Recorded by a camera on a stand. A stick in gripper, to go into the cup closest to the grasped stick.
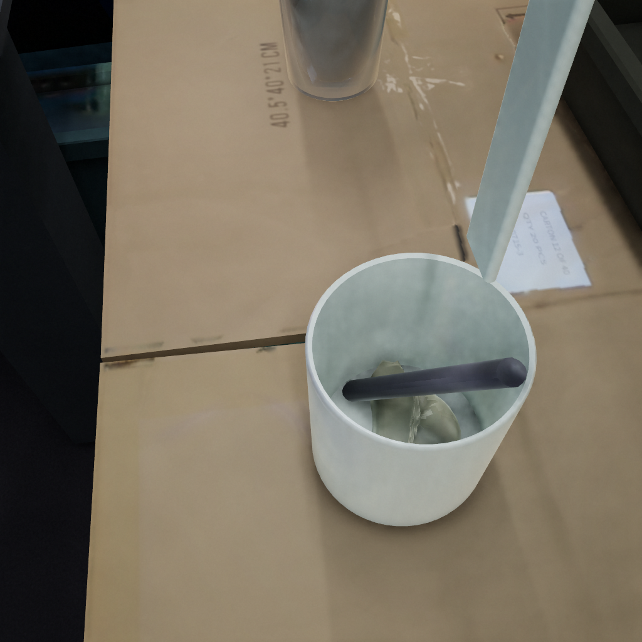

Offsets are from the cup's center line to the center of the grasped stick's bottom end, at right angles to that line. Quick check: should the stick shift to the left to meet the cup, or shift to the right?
It should shift to the left.
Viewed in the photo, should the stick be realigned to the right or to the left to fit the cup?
Left
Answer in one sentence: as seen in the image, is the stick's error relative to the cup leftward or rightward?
Its error is rightward.
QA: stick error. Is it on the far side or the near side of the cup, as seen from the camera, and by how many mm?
Far side, 6.8 mm
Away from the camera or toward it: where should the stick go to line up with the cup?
Toward it
